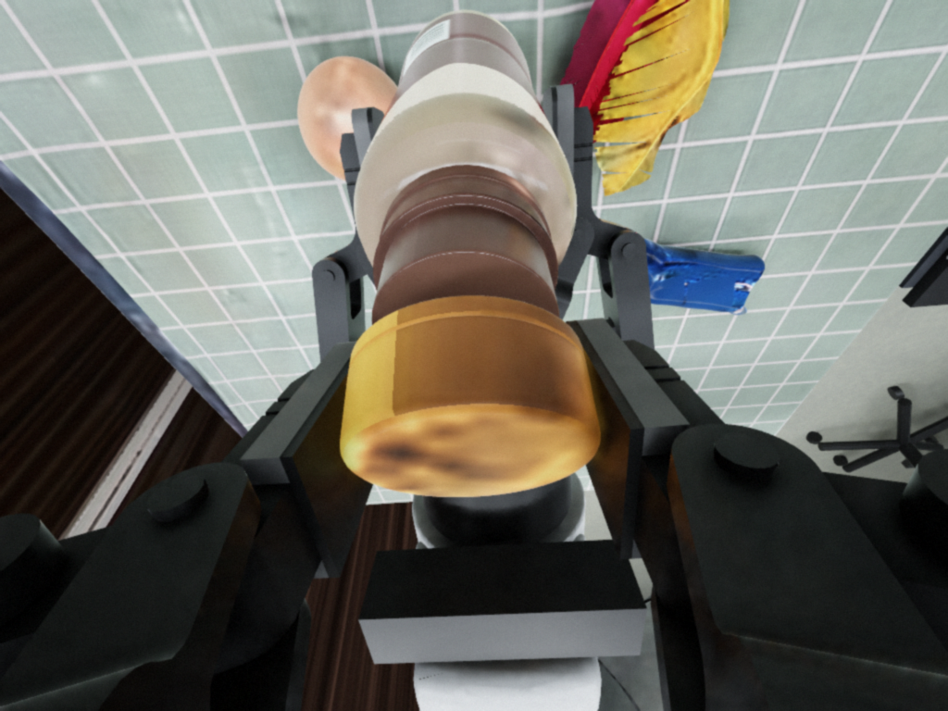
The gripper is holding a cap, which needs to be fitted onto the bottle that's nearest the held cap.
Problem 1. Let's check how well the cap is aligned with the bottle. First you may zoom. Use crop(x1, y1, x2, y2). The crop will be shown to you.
crop(240, 110, 640, 510)
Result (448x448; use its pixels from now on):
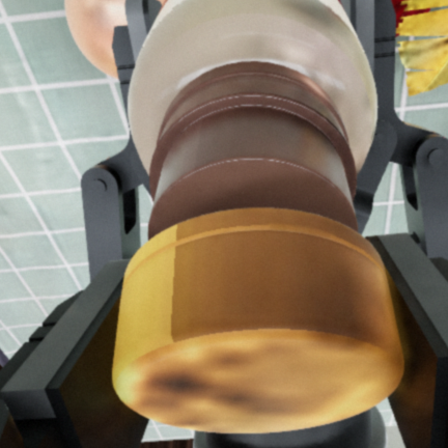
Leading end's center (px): (255, 293)
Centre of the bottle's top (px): (253, 249)
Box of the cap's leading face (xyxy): [123, 206, 384, 348]
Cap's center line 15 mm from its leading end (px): (259, 386)
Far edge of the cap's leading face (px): (255, 348)
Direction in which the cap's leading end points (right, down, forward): [-0.05, -0.82, 0.56]
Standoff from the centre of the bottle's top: 7.8 mm
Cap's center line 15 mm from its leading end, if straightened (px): (257, 378)
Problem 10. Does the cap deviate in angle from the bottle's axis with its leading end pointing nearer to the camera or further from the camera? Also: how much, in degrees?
Nearer, 9.2 deg
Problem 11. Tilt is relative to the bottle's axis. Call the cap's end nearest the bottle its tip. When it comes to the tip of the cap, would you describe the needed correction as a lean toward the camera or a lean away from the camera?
Away
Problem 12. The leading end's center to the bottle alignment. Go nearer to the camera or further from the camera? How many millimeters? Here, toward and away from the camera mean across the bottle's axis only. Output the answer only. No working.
Nearer, 2.2 mm
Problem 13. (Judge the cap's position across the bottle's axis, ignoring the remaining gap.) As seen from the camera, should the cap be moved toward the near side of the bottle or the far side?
near
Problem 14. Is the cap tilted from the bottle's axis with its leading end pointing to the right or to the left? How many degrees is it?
Left, 1.3 deg
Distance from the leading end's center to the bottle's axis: 2.2 mm
